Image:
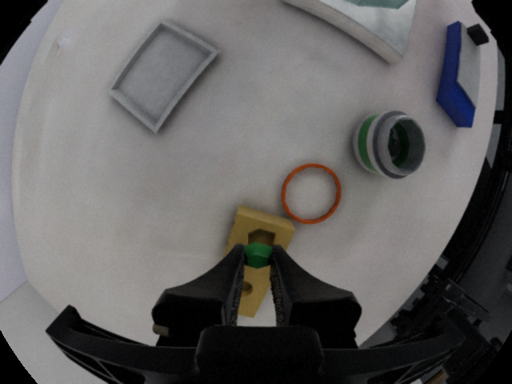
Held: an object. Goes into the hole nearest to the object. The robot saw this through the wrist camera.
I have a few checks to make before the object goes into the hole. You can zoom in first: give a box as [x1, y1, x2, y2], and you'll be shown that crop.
[220, 180, 320, 280]
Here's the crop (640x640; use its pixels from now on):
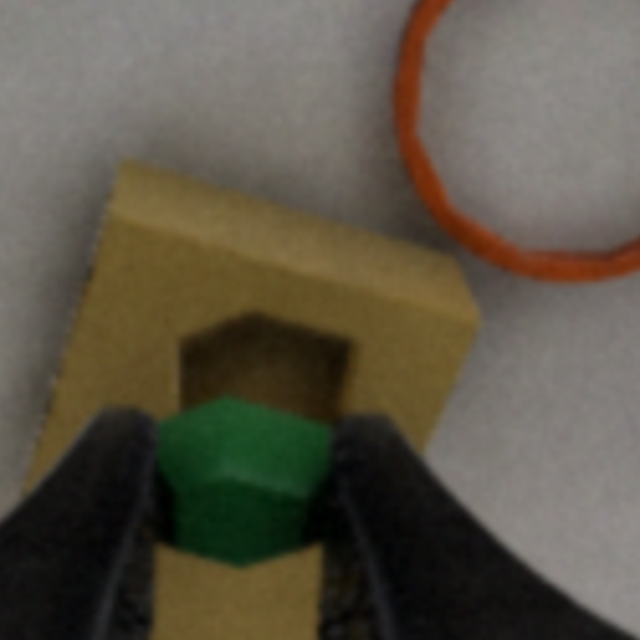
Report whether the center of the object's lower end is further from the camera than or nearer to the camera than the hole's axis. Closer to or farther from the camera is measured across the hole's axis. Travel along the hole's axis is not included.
Nearer
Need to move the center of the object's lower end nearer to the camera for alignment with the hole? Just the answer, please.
No
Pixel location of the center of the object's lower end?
(238, 455)
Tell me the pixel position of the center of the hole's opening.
(261, 390)
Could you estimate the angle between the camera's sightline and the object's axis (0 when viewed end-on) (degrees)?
30
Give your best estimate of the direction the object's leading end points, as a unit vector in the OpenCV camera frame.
[0.01, -0.22, 0.97]
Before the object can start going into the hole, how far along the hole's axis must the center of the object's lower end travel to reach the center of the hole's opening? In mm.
25.2 mm
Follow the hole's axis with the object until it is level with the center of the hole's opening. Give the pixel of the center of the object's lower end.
(238, 347)
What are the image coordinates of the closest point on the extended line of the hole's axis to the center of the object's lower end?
(265, 502)
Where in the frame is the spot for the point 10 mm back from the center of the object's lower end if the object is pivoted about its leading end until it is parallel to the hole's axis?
(238, 508)
